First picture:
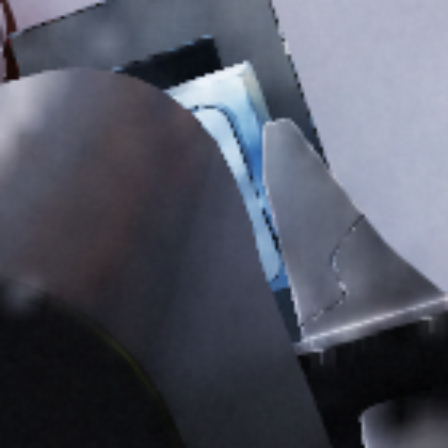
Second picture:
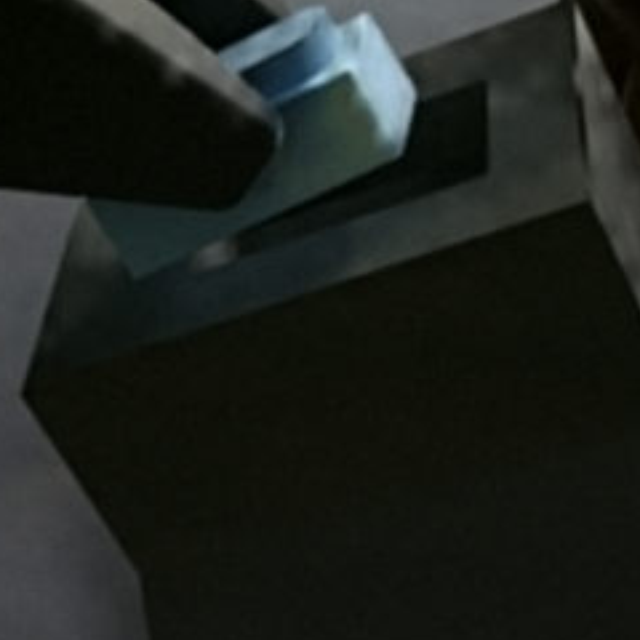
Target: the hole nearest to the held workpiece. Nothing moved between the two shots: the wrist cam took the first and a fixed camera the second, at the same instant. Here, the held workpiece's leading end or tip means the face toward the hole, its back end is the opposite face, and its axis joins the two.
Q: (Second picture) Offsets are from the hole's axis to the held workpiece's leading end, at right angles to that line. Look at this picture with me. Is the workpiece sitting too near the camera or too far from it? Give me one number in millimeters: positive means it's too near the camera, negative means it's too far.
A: +4.0 mm
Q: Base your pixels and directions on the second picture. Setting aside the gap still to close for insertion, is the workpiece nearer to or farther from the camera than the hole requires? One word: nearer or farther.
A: nearer
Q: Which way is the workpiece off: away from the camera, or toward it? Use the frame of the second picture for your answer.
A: toward
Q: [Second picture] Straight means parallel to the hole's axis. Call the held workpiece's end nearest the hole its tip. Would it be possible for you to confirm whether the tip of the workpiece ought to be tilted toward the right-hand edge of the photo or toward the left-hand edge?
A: It ought to be tilted toward the left-hand edge.
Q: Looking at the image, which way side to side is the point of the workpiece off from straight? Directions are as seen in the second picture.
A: Right
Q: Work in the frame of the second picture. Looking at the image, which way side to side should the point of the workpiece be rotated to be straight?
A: Left
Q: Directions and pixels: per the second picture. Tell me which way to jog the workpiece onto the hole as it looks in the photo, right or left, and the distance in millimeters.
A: Right, 6.2 millimeters
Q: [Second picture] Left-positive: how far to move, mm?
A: -6.2 mm
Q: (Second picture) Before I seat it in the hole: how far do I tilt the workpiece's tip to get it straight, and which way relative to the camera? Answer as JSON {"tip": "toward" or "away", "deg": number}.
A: {"tip": "away", "deg": 11}
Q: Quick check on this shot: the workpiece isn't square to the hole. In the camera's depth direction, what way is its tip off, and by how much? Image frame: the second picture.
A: Toward the camera, 11°
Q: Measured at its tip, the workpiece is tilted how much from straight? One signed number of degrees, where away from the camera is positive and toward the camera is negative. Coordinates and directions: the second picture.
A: -11°
